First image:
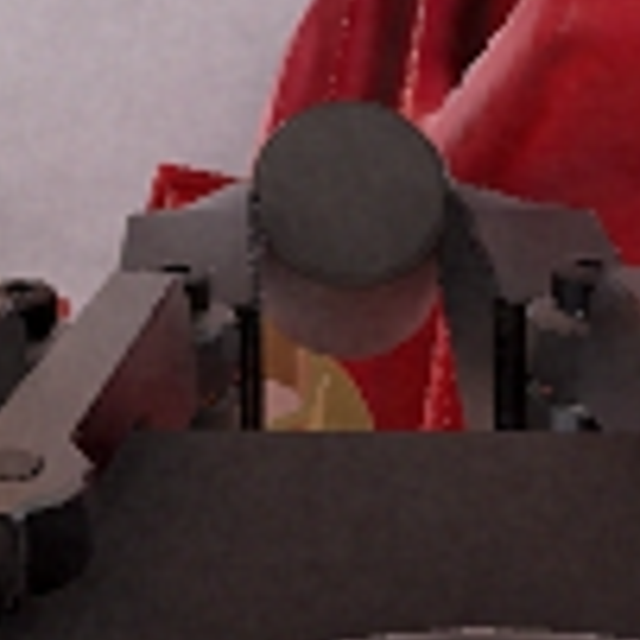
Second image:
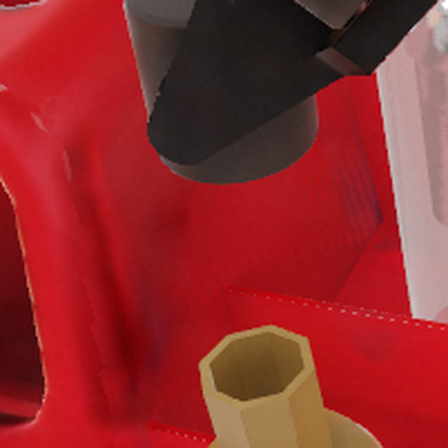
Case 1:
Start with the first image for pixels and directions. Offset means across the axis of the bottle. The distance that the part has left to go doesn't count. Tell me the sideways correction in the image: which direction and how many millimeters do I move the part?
Left, 10 mm
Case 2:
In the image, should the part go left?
Yes
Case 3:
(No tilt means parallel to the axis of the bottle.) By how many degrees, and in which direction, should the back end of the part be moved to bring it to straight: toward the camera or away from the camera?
3.6°, away from the camera
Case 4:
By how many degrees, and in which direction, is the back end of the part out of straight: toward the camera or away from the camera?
3.6°, toward the camera
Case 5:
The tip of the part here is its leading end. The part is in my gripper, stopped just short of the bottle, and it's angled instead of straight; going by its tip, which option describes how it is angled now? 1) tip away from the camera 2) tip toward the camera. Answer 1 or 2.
1
